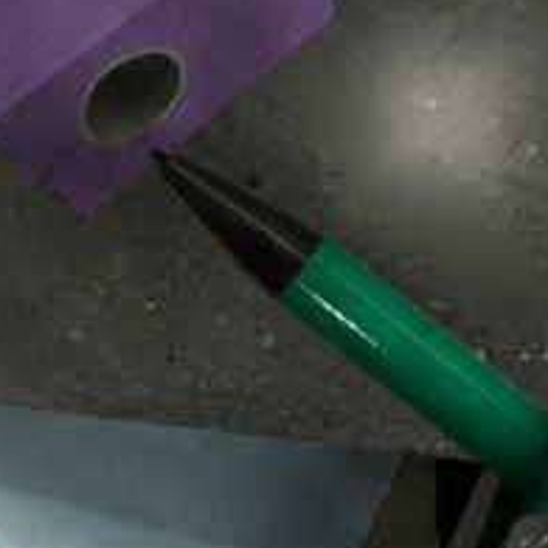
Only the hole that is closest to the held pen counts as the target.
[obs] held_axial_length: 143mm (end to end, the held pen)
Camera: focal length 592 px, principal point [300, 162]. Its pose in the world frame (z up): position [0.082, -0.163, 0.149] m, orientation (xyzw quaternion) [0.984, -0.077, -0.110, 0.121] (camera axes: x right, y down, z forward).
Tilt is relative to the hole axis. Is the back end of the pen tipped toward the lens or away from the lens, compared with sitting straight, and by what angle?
Away from the lens, 17°
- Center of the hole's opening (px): [134, 97]

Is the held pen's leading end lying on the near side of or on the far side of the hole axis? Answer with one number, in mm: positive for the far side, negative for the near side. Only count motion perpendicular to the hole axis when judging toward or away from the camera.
0.4
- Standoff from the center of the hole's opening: 8.0 mm
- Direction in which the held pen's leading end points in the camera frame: [-0.79, -0.61, 0.04]

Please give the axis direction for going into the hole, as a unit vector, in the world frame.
[-0.64, 0.67, -0.37]
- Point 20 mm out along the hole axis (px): [225, 198]

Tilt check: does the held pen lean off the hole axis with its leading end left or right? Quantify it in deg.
10 deg left

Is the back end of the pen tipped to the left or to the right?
right

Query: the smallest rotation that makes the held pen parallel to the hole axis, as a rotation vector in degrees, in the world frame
[-14, -14, 0]
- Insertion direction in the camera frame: [-0.66, -0.66, 0.36]
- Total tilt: 20 deg
